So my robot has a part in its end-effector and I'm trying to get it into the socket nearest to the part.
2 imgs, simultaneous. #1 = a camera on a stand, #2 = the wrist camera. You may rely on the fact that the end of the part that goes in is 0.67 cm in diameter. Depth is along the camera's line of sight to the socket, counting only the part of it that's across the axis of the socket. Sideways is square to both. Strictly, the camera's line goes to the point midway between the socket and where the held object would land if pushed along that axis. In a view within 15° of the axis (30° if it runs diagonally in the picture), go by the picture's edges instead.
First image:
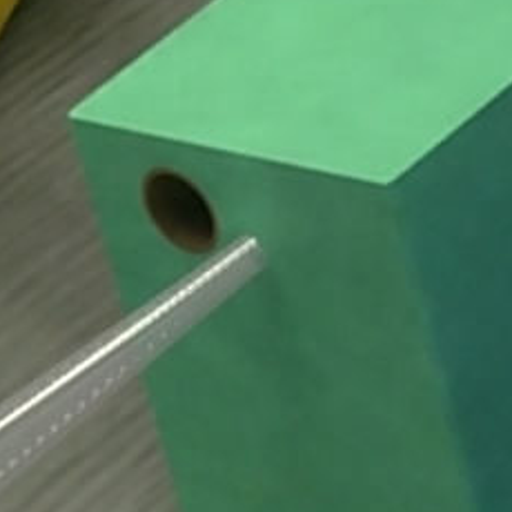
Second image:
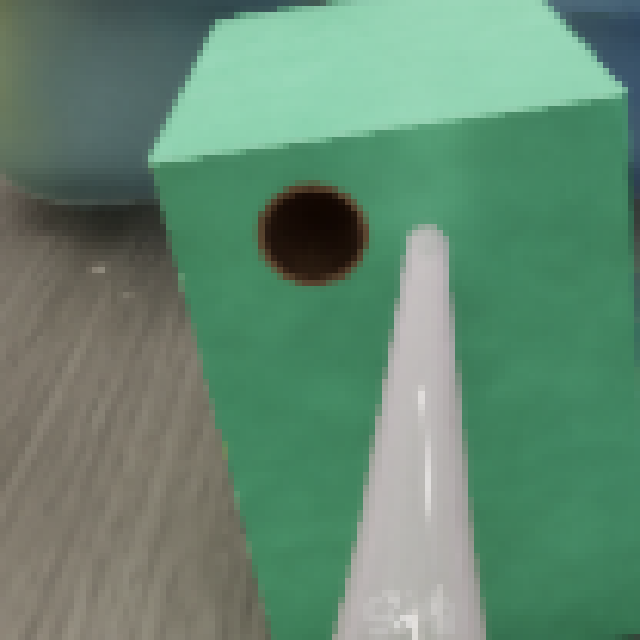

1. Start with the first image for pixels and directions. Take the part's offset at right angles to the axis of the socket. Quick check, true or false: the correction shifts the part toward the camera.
False

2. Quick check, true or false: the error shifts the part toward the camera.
True

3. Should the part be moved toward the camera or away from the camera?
away from the camera

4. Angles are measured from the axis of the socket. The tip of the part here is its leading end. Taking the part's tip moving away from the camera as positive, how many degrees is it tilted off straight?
-7°

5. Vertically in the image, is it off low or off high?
Low

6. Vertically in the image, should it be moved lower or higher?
Higher
